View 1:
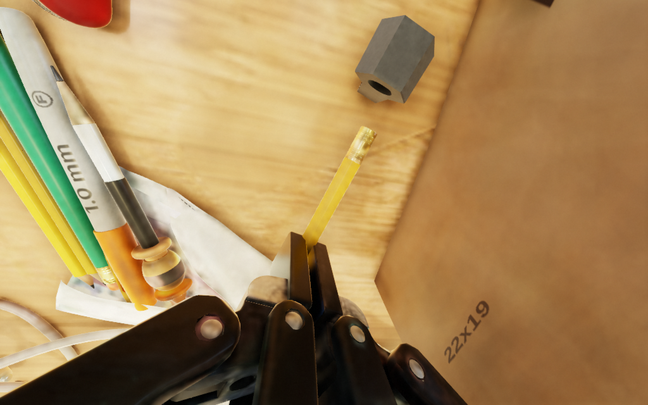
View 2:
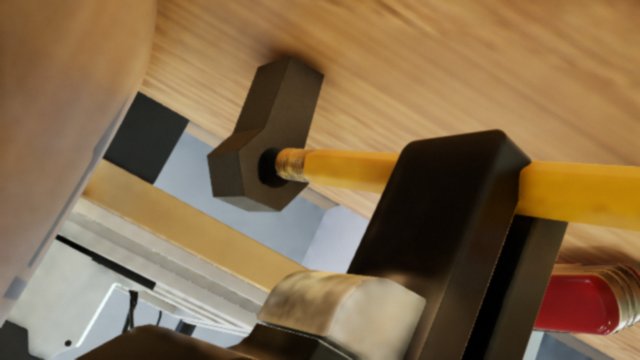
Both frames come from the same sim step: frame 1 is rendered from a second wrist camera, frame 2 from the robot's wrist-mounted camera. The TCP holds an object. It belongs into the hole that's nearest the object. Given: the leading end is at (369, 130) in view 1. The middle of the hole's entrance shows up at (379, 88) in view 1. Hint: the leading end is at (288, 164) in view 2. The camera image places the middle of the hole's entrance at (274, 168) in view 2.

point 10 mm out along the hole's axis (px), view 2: (295, 166)
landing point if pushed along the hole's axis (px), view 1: (391, 94)
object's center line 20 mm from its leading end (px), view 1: (345, 175)
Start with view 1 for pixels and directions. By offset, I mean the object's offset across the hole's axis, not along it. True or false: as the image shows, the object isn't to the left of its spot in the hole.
True
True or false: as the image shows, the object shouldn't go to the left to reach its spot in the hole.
False
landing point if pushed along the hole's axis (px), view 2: (257, 167)
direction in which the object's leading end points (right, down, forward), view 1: [0.47, -0.86, -0.20]
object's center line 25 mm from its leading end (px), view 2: (346, 170)
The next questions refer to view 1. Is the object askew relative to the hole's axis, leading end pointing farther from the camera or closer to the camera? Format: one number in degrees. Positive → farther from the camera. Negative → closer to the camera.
6
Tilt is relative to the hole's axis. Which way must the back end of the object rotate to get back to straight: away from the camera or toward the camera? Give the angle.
Away from the camera, 6°
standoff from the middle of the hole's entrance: 14.8 mm
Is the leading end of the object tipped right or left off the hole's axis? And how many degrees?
2° left
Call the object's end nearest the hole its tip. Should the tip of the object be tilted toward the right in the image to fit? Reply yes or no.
yes
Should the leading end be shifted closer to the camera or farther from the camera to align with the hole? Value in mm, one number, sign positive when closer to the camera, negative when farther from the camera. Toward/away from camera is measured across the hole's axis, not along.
-0.9
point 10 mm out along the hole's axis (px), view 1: (365, 113)
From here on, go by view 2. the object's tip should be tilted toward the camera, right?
yes
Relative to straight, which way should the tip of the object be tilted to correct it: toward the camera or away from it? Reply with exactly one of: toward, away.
toward
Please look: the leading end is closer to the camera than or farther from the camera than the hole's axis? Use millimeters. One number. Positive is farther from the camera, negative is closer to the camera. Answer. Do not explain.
-4.9
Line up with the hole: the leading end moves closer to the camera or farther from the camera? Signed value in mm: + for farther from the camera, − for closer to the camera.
4.9
